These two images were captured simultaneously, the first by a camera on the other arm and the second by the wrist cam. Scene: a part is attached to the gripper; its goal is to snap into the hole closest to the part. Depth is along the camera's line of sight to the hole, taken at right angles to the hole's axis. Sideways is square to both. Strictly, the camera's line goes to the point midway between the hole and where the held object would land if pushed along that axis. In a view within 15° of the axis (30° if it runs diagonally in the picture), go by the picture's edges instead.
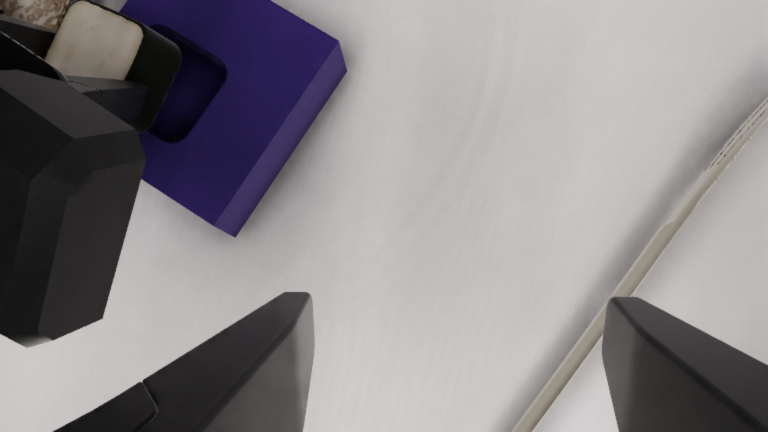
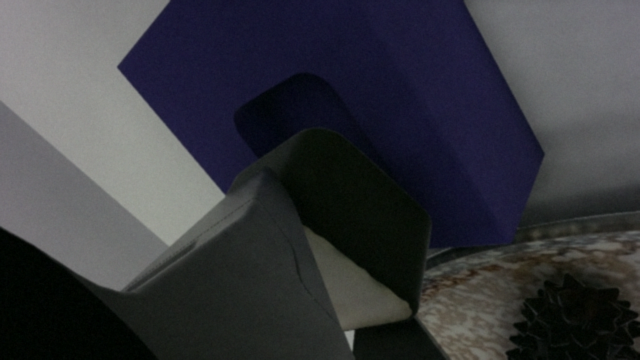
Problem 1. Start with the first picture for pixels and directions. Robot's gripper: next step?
Swing the part's back end 14.8 deg right, pivoting on its leading end. Twist it 5.3 deg clockwise, as seen from its back end. Shift the part 10.8 mm right and 0.9 mm up in the image. Then guide it straight in.
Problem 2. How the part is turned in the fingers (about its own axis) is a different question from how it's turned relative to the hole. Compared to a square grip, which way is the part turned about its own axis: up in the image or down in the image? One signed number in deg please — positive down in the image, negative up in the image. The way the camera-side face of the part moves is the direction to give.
-6.0
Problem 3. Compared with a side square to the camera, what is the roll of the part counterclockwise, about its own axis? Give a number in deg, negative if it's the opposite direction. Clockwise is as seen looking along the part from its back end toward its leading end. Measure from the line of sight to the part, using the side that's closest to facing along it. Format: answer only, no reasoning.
+0.5
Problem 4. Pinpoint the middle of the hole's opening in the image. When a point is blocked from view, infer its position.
(164, 82)
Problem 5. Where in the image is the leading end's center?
(130, 77)
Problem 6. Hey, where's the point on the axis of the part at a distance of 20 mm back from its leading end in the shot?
(96, 60)
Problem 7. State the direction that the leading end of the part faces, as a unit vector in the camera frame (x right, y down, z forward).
[0.31, 0.13, 0.94]
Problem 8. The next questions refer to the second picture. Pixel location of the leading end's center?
(330, 201)
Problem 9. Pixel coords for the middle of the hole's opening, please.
(312, 158)
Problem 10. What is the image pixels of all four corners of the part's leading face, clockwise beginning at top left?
(225, 180), (323, 112), (446, 225), (334, 261)
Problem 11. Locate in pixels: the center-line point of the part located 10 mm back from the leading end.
(318, 233)
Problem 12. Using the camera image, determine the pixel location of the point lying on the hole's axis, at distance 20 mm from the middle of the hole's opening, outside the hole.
(268, 208)
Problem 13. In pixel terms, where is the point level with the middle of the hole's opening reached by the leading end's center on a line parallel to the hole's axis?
(347, 178)
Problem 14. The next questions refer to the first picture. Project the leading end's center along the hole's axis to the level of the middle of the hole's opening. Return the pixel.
(139, 85)
